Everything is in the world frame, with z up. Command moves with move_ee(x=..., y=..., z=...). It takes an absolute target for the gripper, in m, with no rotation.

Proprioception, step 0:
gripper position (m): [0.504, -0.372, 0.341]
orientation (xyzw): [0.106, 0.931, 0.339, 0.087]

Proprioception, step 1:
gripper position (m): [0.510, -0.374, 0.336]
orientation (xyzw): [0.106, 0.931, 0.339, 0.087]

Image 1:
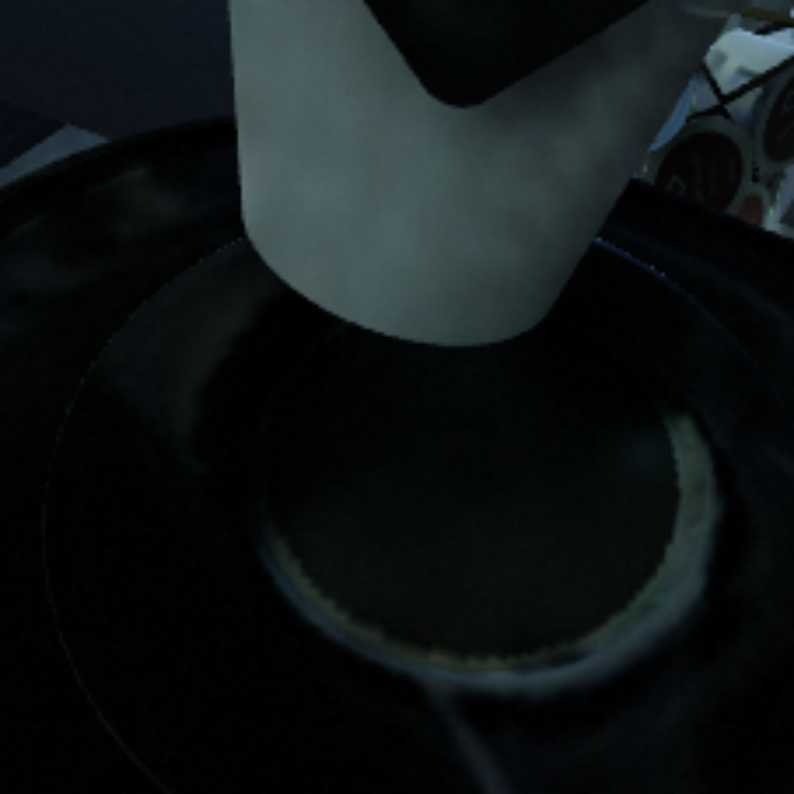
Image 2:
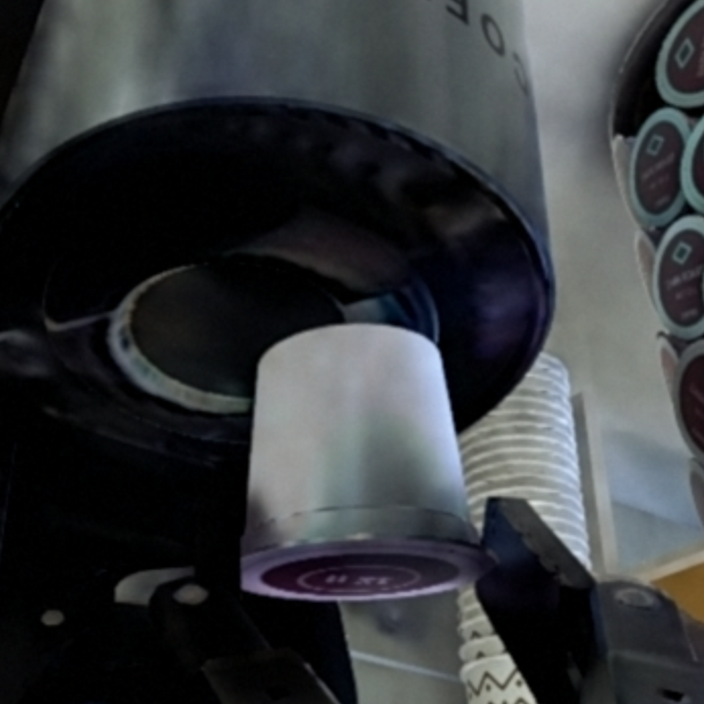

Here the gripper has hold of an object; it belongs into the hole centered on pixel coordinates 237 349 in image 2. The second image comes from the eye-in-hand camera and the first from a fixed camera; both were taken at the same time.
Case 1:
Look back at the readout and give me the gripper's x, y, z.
[0.510, -0.374, 0.336]

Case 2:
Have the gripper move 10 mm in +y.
move_ee(x=0.510, y=-0.364, z=0.336)

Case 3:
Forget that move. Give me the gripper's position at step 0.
[0.504, -0.372, 0.341]
